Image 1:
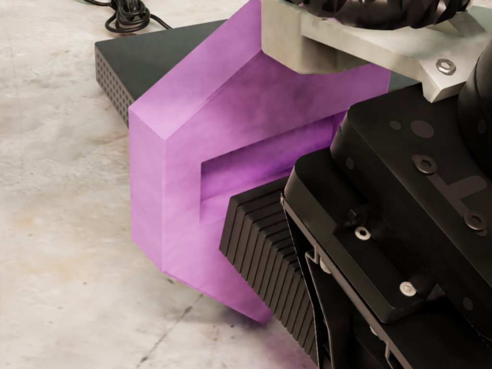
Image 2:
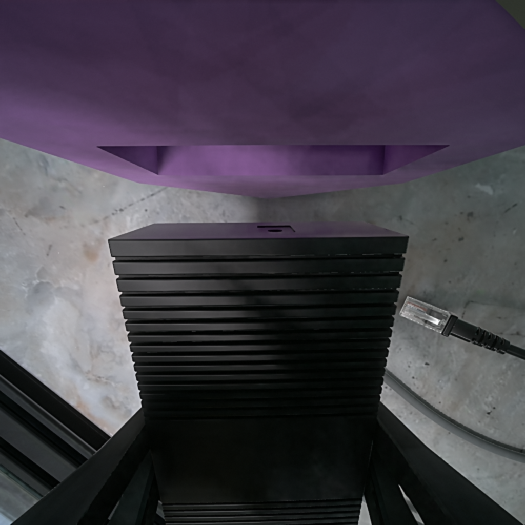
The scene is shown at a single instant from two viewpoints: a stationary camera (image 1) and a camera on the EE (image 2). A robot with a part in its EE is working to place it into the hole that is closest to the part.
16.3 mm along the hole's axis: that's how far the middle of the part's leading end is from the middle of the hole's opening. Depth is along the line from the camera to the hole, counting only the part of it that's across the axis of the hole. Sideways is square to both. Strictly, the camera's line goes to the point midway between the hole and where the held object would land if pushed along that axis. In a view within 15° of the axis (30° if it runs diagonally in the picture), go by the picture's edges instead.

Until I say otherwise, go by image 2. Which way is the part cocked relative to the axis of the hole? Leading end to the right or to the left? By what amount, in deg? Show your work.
Leading end at (259, 228)
50 mm back along its center line: (261, 378)
If it were straight, that would be at (259, 395)
The difference has a component of 1.8 px to the right
At about 3.15 px/mm, that's 1.8 / 3.15 = 0.6 mm
Its tail end leans asin(0.6 / 50) = 1° that way, so its leading end points to the left
So: left, 1 degree
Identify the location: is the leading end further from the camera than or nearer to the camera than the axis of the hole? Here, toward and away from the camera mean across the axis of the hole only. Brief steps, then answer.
Image 2: leading end at (259, 228), hole at (269, 163)
Image 1: leading end at (301, 194), hole at (280, 165)
Let g be the gap along the axis, d the offset away from image 2's camera, and s the offset to the right in image 2
s ≈ -2.6 mm
In image 2 it looks 16.2 mm out along the axis: 0.97 g + 0.23 d = 16.2
In image 1 it looks 2.9 mm across the axis (down is positive): 0.68 d - 0.73 s = 2.9
Solving: g = 16.4 mm, d = 1.5 mm
So: further
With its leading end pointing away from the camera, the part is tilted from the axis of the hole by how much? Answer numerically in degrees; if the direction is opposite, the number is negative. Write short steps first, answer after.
If it were straight, the part would be seen about 91° from end-on
It's seen about 99° from end-on
Its tail end leans 99 - 91 = 8° further from the camera, so its leading end points nearer to the camera
So: -8
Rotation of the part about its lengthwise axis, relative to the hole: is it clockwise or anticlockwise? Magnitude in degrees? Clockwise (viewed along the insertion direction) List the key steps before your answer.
Across its leading end, its midline runs from (134, 230) to (382, 227)
Matched to the hole, that would run from (137, 229) to (384, 228)
So it's rolled about 2° clockwise
So: clockwise, 2 degrees
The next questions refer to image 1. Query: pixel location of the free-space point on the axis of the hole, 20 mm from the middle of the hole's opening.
(314, 193)
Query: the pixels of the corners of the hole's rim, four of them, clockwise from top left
(201, 161), (358, 105), (349, 168), (199, 227)
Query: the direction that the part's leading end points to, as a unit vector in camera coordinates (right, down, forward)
[-0.57, -0.62, 0.54]
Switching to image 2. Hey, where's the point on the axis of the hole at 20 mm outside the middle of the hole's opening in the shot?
(269, 242)
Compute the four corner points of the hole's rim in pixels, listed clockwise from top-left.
(93, 145), (452, 144), (381, 175), (159, 175)
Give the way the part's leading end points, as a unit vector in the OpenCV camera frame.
[-0.01, -0.95, -0.30]
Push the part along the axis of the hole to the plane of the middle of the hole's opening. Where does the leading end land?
(259, 165)
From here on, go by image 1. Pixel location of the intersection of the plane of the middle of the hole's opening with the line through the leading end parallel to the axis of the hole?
(274, 170)
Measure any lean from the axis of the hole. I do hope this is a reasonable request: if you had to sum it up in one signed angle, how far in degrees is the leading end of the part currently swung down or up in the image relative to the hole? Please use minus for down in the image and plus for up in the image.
+5°
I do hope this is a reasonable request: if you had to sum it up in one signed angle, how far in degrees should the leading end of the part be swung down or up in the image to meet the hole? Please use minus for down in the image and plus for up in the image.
-5°
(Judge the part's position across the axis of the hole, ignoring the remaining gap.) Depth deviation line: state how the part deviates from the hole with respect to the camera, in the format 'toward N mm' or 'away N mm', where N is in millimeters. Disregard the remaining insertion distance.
toward 0.6 mm
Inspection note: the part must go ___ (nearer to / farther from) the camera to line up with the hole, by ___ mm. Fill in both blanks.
Farther from, 0.6 mm
